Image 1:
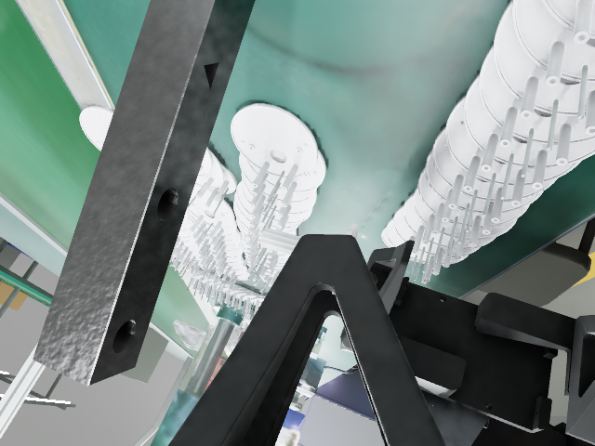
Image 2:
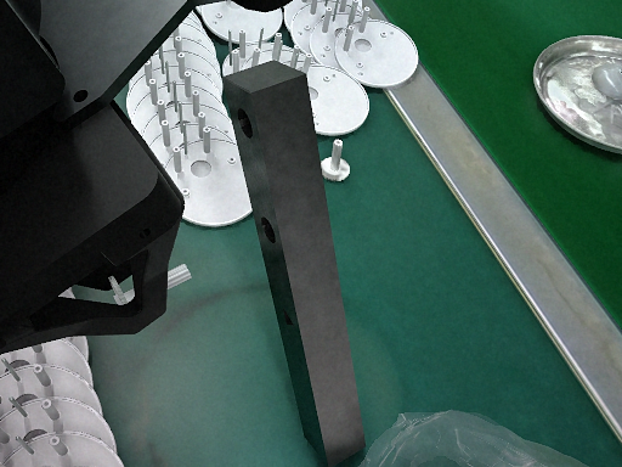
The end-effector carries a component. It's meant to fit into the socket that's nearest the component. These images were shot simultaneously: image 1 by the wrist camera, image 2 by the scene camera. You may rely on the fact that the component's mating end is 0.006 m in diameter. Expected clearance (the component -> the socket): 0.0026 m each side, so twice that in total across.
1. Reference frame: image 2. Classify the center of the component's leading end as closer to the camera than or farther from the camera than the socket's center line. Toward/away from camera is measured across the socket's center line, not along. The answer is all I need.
closer
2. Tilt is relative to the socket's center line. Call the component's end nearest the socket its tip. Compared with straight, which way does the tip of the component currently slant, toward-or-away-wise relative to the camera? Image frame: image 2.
Toward the camera
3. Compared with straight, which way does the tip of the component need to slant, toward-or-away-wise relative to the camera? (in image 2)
Away from the camera
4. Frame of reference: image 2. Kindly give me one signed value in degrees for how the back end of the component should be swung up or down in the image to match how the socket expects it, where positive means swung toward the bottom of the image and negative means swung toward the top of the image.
-3°
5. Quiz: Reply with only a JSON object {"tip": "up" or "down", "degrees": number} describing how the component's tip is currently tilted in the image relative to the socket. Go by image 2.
{"tip": "up", "degrees": 3}
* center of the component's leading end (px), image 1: (264, 237)
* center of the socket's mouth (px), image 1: (168, 204)
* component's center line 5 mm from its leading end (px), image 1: (279, 241)
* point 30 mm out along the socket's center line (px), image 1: (250, 232)
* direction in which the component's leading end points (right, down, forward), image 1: [-0.94, -0.24, 0.25]
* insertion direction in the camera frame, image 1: [-0.92, -0.30, 0.25]
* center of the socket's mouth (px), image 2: (268, 230)
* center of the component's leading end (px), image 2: (187, 270)
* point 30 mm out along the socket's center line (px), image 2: (198, 260)
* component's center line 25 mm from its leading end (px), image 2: (124, 302)
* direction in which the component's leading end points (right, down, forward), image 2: [0.84, -0.43, 0.33]
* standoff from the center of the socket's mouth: 36 mm
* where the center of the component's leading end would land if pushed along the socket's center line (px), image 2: (272, 233)
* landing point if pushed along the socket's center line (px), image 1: (163, 202)
